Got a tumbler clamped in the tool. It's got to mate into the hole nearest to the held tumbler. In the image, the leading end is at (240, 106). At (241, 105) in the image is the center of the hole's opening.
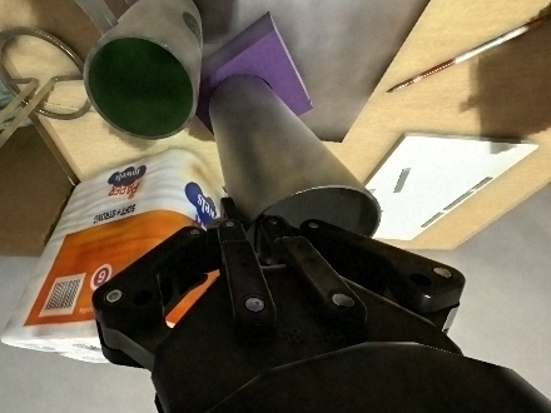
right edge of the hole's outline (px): (274, 101)
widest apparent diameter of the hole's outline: 66 px
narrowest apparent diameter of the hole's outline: 56 px
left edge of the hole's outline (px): (210, 109)
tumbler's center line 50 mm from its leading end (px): (250, 126)
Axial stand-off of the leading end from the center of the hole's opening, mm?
Can't tell exactly from this far: probably 6 to 39 mm. A closer look would settle it.
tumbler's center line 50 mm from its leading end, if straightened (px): (241, 134)
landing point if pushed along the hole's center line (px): (239, 101)
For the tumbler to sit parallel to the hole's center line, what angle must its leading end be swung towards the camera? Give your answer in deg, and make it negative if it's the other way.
8.5
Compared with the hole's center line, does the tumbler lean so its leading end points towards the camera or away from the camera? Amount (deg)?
away, 8.5°
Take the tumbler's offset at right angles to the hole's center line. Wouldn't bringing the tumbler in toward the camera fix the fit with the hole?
No
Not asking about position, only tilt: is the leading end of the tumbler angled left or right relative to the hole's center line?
left
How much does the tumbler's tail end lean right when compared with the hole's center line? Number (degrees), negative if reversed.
10.2
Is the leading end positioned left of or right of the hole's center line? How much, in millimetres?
left, 2.0 mm
